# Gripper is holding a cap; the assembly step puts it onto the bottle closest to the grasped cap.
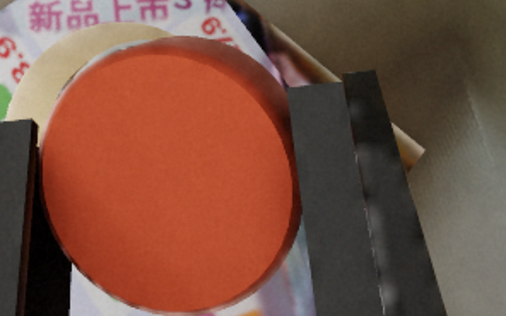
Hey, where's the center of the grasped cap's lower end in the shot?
(186,152)
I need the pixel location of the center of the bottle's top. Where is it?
(151,134)
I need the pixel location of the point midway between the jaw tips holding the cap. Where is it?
(169,124)
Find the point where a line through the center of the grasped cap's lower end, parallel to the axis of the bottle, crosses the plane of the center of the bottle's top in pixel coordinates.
(173,152)
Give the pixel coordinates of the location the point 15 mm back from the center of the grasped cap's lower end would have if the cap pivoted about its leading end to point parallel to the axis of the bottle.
(206,151)
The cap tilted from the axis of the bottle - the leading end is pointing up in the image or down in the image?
up
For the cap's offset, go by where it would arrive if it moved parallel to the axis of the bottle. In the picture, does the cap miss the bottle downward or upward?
It misses downward in the picture.
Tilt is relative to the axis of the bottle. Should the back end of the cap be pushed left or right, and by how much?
Right, 23°
